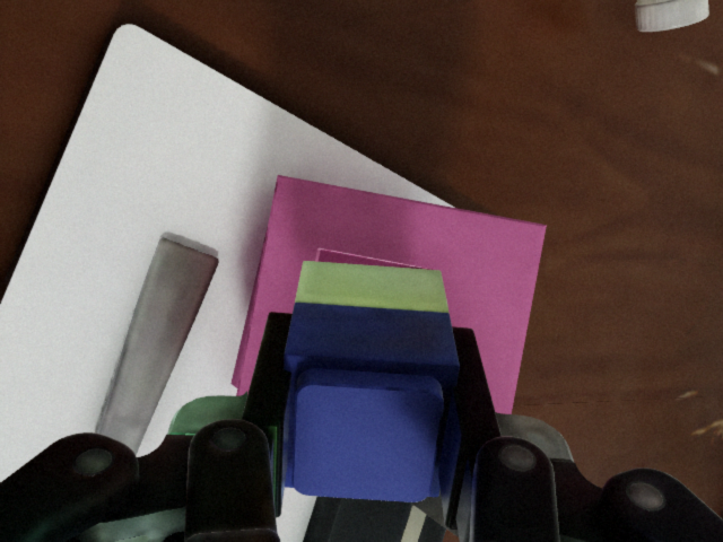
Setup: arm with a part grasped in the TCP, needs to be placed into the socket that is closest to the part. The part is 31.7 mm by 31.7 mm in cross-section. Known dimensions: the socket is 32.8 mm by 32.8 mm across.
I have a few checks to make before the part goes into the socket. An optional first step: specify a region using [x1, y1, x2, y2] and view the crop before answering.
[230, 170, 530, 470]
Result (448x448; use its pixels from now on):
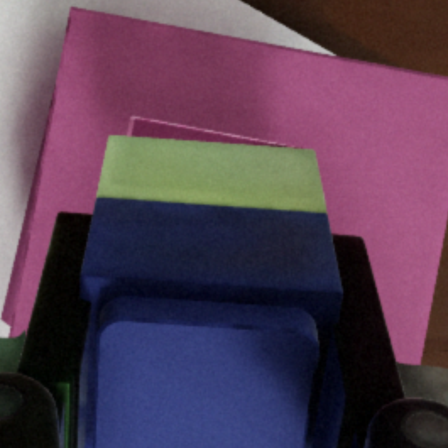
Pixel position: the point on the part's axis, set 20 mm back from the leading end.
(203, 302)
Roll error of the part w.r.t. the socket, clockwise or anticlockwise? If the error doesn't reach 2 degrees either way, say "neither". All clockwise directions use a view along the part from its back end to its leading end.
Anticlockwise
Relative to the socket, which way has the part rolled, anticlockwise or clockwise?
Anticlockwise
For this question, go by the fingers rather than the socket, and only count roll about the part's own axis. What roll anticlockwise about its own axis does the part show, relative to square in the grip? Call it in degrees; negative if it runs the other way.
1
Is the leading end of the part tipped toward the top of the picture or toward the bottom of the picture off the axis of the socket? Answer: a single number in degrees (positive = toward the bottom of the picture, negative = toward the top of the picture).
-26
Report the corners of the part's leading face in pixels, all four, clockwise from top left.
(108, 133), (315, 148), (292, 318), (101, 305)
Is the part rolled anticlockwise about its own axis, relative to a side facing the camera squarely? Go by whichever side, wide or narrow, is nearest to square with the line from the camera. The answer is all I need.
No
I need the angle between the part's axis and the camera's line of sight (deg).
31
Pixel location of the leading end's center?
(204, 230)
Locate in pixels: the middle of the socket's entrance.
(201, 219)
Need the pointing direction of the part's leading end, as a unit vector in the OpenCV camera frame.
[0.01, -0.44, 0.90]
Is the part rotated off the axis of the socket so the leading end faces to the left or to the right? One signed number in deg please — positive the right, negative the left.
1
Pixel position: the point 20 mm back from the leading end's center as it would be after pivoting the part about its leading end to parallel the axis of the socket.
(205, 240)
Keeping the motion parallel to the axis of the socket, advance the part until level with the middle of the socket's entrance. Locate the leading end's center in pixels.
(203, 219)
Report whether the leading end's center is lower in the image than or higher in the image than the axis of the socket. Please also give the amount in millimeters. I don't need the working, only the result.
0.1 mm lower
